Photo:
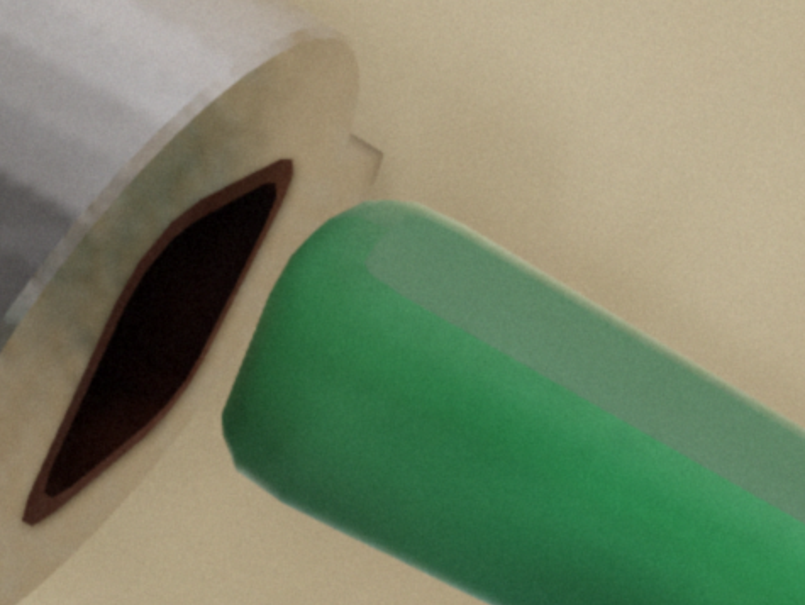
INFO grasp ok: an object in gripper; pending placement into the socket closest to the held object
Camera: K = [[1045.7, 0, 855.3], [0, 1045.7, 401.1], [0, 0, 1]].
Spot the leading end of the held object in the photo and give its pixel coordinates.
(275, 308)
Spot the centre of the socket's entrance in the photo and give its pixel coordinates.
(168, 333)
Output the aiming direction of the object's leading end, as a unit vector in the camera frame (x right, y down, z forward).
[-0.82, -0.50, -0.28]
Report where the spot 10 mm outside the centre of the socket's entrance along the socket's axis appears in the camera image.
(292, 397)
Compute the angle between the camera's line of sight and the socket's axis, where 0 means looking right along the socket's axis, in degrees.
77°
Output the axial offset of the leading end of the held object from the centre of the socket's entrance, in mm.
5.3 mm
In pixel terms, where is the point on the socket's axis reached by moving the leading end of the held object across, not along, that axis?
(235, 368)
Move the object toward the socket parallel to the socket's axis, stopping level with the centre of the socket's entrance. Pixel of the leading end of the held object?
(210, 273)
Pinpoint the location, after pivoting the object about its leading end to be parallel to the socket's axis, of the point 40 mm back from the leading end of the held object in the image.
(700, 537)
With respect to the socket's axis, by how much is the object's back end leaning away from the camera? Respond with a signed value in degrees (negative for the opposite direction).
-1
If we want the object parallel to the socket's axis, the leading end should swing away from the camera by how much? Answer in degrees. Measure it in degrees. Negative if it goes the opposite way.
-1
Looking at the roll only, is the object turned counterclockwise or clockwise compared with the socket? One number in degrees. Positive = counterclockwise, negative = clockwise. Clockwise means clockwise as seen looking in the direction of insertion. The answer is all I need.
14
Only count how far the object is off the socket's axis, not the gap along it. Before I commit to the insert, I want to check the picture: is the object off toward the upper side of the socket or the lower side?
It's off toward the upper side in the picture.
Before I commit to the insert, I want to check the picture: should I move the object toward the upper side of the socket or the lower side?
Move it toward the lower side in the picture.
